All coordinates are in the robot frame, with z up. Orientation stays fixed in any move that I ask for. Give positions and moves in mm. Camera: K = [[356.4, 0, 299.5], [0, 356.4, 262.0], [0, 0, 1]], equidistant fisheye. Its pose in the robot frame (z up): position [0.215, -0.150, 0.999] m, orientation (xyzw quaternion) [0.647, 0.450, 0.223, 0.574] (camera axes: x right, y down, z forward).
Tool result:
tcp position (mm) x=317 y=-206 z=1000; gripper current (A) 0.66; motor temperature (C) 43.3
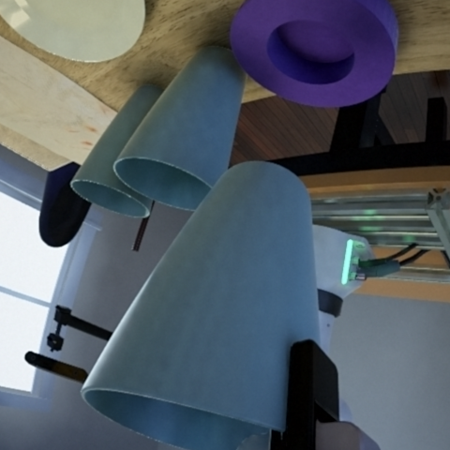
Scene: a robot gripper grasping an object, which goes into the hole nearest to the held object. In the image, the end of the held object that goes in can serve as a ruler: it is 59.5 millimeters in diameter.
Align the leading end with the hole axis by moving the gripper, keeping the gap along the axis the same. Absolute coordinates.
x=313 y=-201 z=1000
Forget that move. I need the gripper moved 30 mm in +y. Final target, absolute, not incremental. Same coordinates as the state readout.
x=317 y=-176 z=1000
